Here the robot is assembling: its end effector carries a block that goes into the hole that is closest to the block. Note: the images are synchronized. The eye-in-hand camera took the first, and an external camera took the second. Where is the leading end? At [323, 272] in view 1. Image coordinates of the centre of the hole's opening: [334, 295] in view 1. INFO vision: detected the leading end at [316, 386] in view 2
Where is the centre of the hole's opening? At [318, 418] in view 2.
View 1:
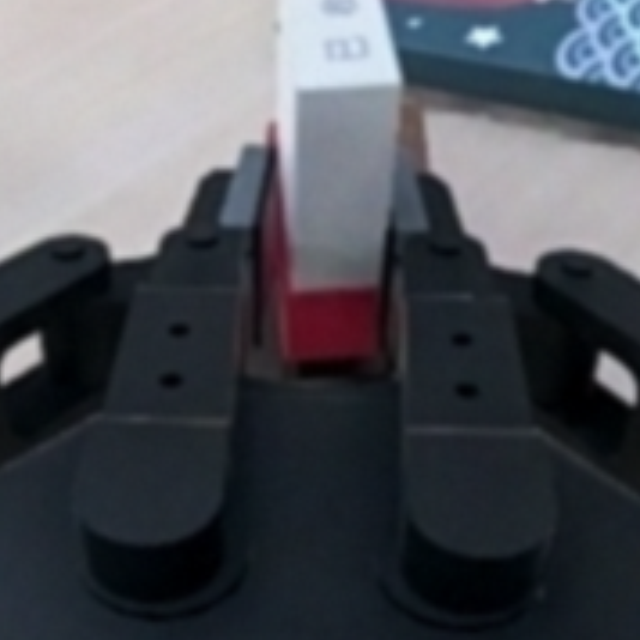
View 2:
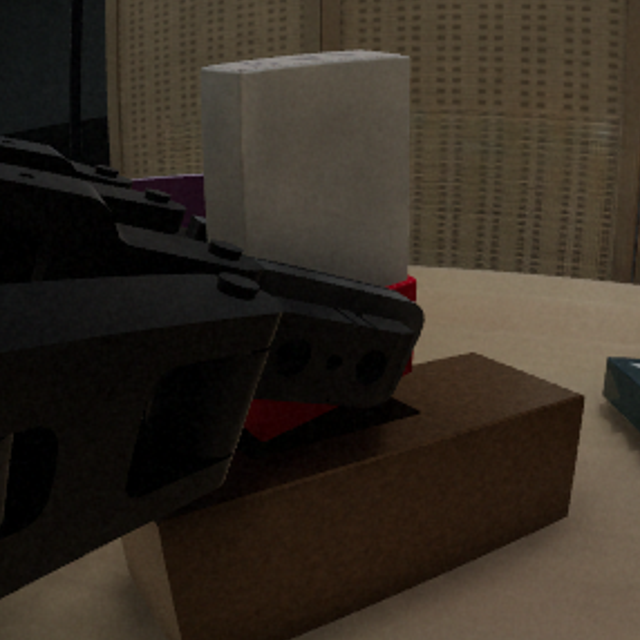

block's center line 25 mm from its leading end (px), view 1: [327, 190]
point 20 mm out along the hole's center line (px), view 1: [316, 226]
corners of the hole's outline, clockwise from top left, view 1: [291, 229], [379, 219], [386, 372], [281, 381]
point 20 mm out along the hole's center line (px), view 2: [316, 326]
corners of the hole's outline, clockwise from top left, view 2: [212, 425], [371, 386], [423, 413], [251, 460]
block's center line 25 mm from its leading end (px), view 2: [312, 275]
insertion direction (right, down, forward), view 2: [-0.02, 0.90, 0.44]
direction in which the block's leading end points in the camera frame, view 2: [-0.04, 0.77, 0.64]
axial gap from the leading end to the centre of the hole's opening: 7 mm
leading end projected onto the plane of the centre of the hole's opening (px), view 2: [317, 416]
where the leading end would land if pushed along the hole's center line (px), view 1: [329, 294]
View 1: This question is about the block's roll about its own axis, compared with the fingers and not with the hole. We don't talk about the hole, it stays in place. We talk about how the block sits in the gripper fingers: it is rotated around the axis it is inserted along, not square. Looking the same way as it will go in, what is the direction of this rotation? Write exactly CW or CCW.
CCW
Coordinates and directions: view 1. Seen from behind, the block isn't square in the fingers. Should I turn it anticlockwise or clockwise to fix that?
clockwise
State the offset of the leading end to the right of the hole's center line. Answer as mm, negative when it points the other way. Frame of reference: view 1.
-1
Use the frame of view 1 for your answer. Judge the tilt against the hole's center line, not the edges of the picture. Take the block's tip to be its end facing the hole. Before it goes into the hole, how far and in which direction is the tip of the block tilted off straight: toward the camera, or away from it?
10° away from the camera
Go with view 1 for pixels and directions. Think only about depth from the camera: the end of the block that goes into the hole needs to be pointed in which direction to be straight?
Toward the camera
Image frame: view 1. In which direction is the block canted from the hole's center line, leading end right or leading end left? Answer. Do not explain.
left
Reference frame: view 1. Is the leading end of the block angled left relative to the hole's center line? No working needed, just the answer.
yes
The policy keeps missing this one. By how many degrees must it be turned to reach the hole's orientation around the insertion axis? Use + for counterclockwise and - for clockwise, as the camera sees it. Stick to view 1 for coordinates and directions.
-6°
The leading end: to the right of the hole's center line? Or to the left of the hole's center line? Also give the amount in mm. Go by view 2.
0 mm
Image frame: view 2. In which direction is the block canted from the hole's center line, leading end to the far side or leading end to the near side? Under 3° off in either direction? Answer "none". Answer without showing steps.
far side
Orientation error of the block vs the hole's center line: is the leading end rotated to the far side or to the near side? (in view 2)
far side
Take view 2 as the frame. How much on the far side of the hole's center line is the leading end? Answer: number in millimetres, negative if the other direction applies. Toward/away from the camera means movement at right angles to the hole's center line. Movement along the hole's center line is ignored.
1
